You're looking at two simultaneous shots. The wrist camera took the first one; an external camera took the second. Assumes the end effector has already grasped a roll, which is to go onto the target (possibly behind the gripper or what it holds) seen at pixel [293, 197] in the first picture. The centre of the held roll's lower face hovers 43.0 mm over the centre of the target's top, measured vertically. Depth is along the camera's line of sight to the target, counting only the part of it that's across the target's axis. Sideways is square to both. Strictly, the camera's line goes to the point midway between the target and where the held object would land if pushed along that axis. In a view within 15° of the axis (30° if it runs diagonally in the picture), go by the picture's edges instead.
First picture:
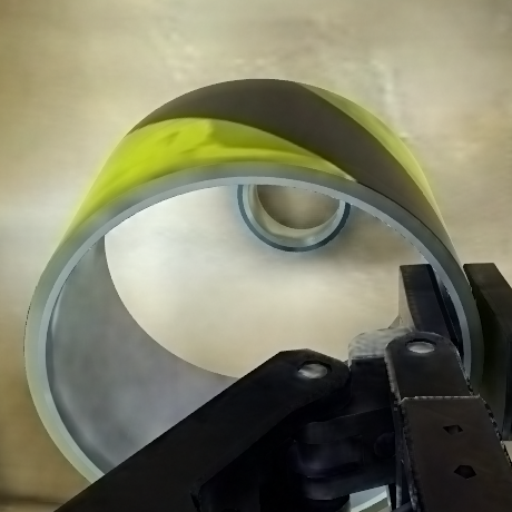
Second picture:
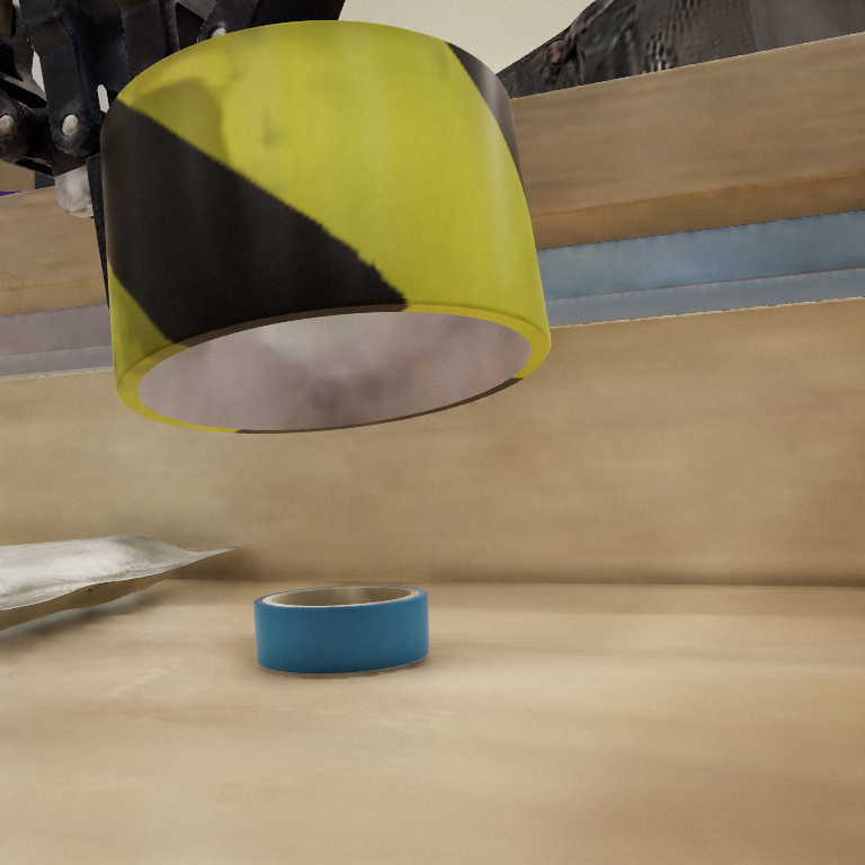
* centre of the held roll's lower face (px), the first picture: (265, 251)
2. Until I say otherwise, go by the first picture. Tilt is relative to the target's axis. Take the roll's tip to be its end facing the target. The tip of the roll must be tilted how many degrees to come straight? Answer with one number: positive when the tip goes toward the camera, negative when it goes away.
-1.8°
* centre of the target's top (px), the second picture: (341, 595)
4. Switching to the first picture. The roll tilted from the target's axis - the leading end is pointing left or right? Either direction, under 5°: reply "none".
left
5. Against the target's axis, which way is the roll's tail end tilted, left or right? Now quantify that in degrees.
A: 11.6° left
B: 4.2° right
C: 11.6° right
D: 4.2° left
C
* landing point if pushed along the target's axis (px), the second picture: (346, 594)
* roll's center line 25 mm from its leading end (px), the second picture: (325, 265)
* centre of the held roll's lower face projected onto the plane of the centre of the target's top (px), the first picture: (292, 203)
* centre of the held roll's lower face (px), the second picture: (338, 380)
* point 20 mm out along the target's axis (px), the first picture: (282, 217)
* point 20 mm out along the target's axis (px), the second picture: (337, 495)
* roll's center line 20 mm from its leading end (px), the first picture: (262, 291)
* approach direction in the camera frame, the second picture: [0.04, 1.00, -0.03]
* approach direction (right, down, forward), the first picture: [0.12, -0.34, 0.93]
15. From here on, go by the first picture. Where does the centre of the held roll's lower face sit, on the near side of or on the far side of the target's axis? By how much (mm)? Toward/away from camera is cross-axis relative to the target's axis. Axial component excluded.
1.6 mm to the far side
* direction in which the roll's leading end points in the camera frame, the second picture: [0.13, 0.97, -0.21]
